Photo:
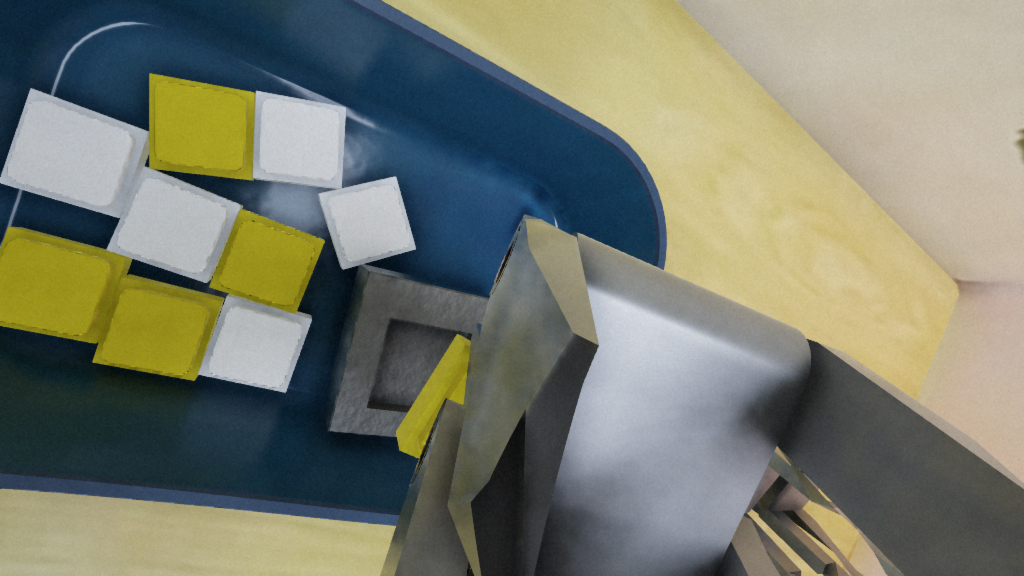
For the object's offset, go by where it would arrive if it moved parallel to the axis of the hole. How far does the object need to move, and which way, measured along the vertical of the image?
9.8 mm toward the bottom
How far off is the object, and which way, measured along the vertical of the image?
9.8 mm toward the top
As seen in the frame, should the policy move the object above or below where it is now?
Below
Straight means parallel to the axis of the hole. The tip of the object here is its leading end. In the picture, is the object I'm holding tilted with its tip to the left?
No
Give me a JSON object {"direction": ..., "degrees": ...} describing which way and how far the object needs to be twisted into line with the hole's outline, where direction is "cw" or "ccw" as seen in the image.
{"direction": "ccw", "degrees": 16}
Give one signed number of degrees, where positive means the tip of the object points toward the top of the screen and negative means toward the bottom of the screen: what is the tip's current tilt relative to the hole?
4
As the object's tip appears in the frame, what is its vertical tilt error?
Tip tilted up
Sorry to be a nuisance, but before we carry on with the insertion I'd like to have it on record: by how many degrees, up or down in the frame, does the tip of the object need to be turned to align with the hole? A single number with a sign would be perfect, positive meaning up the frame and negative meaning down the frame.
-4°
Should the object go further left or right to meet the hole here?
right
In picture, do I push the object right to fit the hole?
Yes
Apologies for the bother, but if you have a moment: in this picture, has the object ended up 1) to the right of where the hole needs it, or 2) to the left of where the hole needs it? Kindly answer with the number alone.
2
